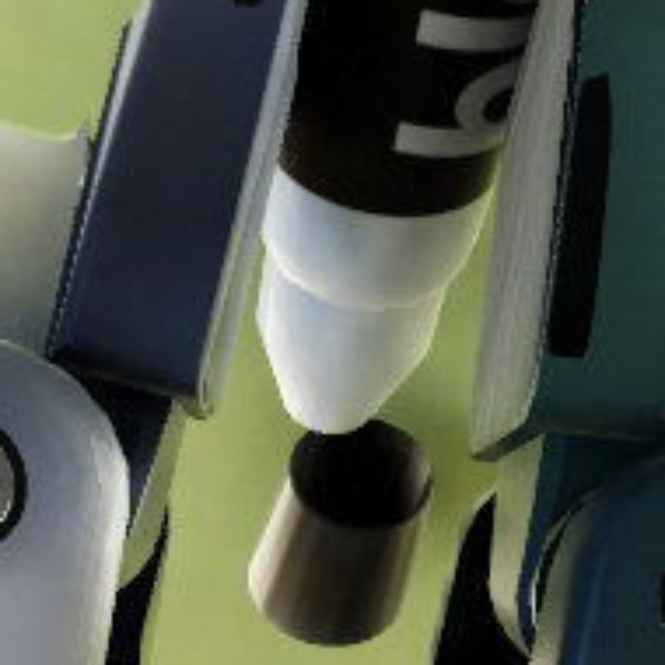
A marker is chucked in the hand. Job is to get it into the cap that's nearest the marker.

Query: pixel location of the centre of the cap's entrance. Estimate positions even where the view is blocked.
(362, 472)

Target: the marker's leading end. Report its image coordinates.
(328, 398)

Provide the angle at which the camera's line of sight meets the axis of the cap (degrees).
37

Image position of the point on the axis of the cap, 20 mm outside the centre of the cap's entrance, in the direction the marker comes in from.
(400, 347)

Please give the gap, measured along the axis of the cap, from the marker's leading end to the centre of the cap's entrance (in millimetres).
18

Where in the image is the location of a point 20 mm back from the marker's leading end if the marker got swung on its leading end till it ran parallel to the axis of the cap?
(368, 234)

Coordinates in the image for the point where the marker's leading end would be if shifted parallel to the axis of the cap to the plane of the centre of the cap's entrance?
(301, 507)

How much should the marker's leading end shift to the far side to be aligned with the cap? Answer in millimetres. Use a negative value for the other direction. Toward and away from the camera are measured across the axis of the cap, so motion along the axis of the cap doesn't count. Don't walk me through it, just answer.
6

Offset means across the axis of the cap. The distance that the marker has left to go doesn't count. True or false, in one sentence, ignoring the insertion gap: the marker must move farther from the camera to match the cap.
True, it must move farther from the camera.
